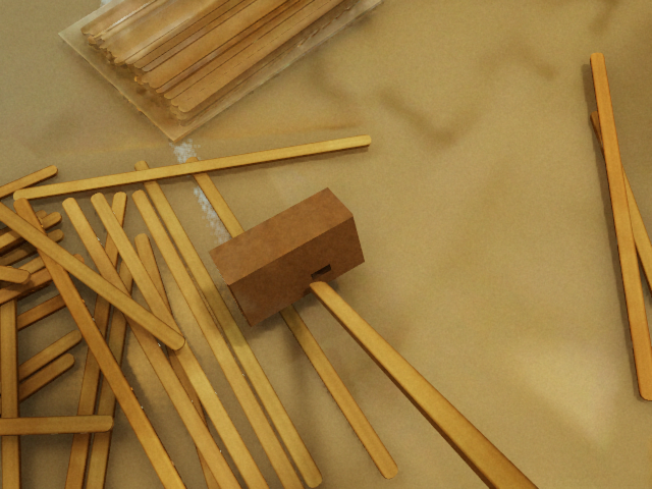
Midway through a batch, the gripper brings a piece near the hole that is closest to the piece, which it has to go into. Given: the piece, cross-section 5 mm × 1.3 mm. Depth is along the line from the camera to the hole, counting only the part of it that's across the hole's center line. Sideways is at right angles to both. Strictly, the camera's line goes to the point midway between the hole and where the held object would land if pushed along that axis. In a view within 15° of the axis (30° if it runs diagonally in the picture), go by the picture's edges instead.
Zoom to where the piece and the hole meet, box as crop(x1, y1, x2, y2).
crop(240, 240, 380, 380)
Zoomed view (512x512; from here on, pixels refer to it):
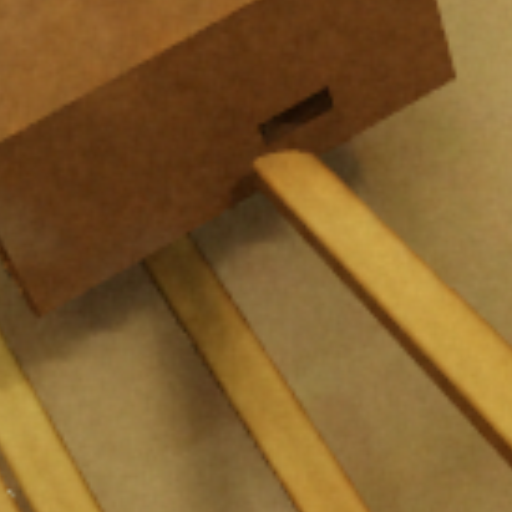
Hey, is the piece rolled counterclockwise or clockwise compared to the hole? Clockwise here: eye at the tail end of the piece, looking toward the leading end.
clockwise
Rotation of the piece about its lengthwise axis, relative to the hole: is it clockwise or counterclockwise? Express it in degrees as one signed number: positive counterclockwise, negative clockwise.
-19.8
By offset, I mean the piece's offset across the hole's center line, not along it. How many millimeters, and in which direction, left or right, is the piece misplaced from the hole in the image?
3.3 mm, left
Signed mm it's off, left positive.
3.3 mm
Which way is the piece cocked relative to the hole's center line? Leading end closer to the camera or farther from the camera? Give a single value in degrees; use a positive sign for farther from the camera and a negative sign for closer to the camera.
24.7
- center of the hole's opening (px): (296,116)
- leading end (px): (276,161)
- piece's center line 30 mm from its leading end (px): (420,310)
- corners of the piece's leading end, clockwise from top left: (246,158), (304,147), (306,163), (248,174)
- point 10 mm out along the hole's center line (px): (359,198)
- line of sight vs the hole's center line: 49.5°
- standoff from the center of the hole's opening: 2.7 mm
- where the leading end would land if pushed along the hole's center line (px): (260,139)
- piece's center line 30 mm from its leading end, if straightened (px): (485,441)
